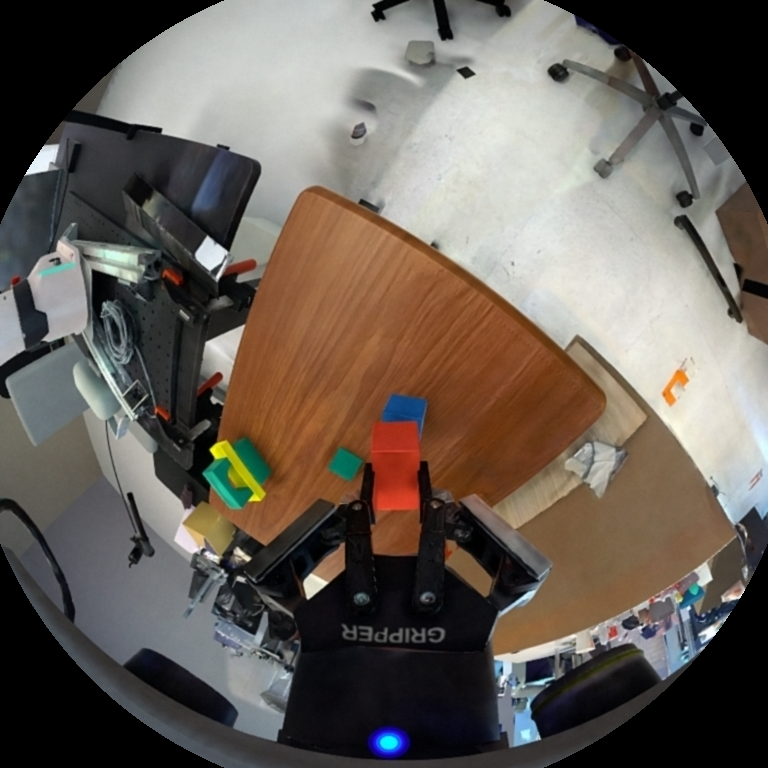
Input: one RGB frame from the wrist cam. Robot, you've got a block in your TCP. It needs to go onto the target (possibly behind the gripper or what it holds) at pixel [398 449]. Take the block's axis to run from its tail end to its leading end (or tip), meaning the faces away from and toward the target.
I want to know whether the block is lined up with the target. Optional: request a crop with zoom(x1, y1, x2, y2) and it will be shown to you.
zoom(320, 370, 470, 520)
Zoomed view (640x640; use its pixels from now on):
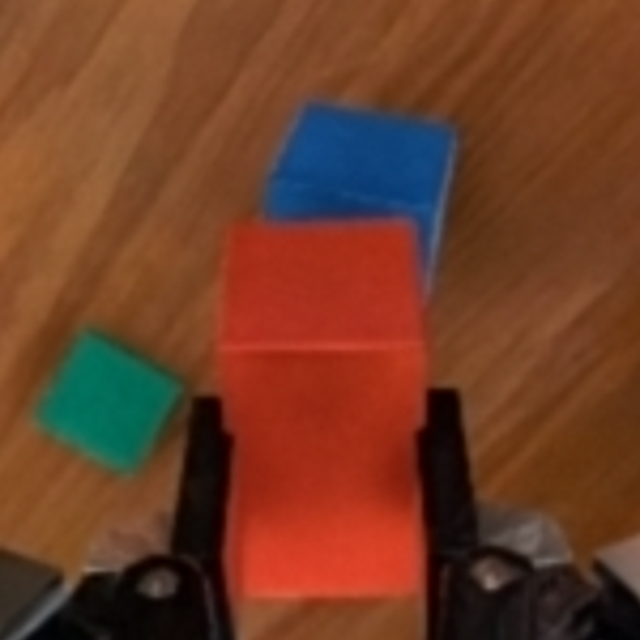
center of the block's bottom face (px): [326, 356]
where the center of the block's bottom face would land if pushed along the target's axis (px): [335, 330]
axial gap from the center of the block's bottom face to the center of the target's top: 7 mm
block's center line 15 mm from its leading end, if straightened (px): [306, 414]
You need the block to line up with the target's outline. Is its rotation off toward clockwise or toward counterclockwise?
It's off toward counterclockwise.
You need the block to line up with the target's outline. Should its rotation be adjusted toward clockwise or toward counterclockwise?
It should be adjusted toward clockwise.
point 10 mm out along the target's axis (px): [324, 374]
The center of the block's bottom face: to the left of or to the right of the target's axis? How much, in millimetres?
left, 1 mm
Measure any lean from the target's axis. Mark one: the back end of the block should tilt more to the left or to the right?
left
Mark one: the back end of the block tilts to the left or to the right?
right
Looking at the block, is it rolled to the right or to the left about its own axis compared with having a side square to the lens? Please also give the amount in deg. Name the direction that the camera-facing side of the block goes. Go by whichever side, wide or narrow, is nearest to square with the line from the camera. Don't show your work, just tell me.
left, 1°
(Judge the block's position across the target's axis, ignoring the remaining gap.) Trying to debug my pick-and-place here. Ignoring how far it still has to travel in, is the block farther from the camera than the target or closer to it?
Closer
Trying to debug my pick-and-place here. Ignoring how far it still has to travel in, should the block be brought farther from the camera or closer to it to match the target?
Farther
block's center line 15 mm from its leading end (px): [326, 420]
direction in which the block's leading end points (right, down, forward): [0.03, -0.50, 0.86]
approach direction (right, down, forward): [0.25, -0.43, 0.87]
